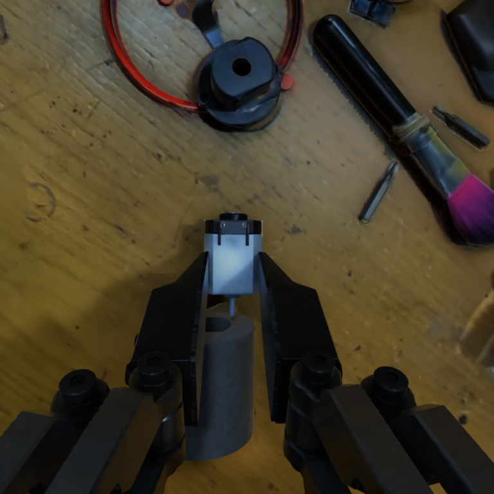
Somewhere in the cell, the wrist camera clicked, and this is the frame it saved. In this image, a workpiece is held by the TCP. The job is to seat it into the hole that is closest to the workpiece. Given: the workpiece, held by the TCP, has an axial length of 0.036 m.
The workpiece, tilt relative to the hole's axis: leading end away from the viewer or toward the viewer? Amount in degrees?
Toward, 7°
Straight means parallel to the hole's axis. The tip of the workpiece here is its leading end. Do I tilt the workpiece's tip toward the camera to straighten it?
No.
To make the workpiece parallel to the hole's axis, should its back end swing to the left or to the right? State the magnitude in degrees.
0°
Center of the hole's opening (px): [201, 324]
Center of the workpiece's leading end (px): [232, 316]
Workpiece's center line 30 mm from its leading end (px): [233, 230]
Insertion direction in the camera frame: [-0.01, 0.99, 0.14]
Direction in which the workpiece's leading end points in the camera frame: [-0.01, 1.00, 0.03]
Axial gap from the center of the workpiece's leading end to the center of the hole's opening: 3.0 mm
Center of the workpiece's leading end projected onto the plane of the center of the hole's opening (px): [232, 324]
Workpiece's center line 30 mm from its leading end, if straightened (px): [233, 231]
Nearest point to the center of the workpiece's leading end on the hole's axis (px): [201, 316]
